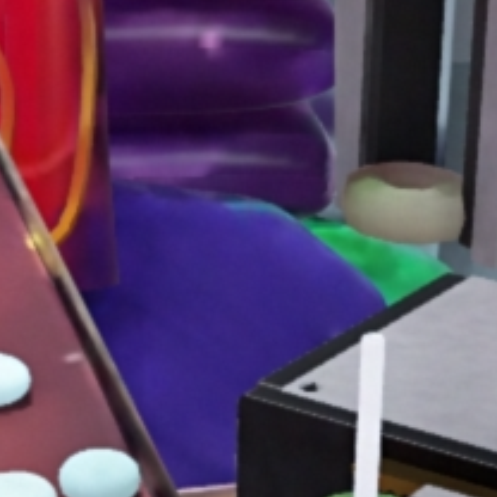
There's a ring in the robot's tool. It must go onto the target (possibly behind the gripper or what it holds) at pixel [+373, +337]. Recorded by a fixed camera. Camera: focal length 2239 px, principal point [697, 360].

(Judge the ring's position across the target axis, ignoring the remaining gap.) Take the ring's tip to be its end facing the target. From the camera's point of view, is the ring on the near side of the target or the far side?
The near side.
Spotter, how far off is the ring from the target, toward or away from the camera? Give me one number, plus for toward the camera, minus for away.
+2.9 mm
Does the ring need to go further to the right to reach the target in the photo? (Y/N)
N
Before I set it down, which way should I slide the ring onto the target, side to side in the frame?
Left
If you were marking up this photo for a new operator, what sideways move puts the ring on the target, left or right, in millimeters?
Left, 3.6 mm
